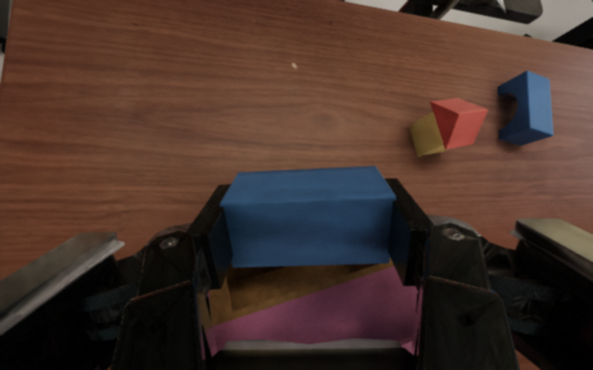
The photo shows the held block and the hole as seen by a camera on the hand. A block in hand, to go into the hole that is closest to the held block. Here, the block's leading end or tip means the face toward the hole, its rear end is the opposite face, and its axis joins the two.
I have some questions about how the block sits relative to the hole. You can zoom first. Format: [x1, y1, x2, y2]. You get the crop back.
[180, 80, 470, 370]
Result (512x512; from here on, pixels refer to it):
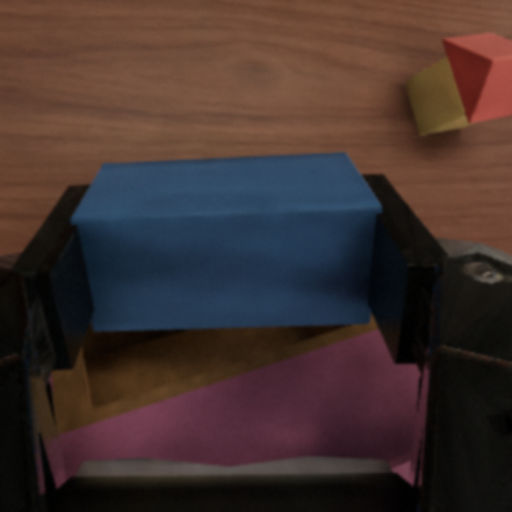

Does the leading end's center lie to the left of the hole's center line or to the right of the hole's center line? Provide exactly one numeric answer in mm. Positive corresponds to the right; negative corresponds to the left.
5

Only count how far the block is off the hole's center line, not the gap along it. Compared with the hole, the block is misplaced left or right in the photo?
Right

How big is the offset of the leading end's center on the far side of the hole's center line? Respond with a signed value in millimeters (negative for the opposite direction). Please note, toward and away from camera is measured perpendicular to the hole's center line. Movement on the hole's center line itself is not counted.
-2

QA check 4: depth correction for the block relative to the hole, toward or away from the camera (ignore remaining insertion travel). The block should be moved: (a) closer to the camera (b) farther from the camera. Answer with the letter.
b

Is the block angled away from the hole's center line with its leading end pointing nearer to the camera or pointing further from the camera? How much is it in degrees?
0°

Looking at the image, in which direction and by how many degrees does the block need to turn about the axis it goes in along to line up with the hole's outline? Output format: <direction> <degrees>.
counterclockwise 22

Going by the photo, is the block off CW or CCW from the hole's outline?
It's off 22° CW.

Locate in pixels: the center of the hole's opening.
x=208, y=317

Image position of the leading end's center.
x=228, y=288

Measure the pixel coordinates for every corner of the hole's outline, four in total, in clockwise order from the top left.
x=73, y=311, x=287, y=255, x=354, y=324, x=90, y=409

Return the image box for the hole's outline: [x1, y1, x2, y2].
[73, 255, 354, 409]

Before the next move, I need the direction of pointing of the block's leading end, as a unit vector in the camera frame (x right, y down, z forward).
[0.06, 0.90, 0.42]

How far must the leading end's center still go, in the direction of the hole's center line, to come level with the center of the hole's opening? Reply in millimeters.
11 mm

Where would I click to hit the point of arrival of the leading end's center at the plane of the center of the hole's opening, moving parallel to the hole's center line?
x=229, y=322

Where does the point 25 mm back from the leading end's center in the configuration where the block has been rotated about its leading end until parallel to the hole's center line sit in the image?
x=224, y=195

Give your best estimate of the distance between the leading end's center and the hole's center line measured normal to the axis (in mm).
6 mm
